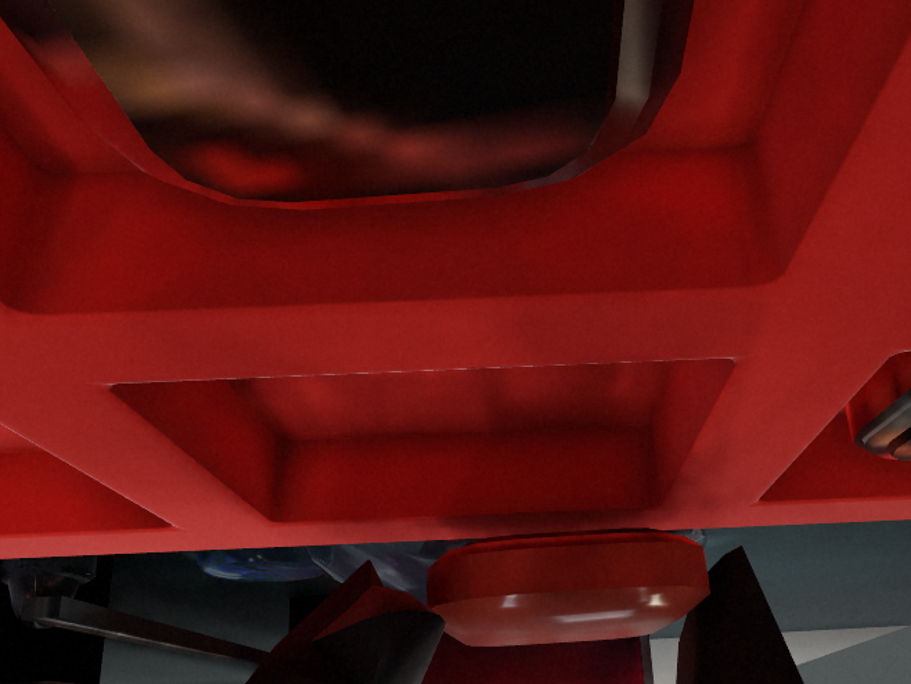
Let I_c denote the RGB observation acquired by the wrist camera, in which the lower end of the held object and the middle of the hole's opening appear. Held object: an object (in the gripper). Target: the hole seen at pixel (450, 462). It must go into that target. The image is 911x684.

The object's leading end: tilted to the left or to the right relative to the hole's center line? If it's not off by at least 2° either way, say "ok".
ok
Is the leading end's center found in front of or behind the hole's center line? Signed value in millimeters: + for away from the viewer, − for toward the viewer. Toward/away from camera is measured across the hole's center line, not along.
23.4
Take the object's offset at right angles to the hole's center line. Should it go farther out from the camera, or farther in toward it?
Farther in toward the camera, 23.4 mm.
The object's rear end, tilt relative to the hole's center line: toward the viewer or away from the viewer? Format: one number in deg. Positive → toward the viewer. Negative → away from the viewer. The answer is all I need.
-1.2
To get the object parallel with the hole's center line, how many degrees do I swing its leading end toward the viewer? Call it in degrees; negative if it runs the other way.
-1.2
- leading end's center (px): (558, 555)
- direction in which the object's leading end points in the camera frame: [-0.06, -0.93, 0.36]
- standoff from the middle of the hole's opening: 6.1 mm
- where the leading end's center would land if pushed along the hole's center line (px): (555, 508)
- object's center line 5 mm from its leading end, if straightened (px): (561, 595)
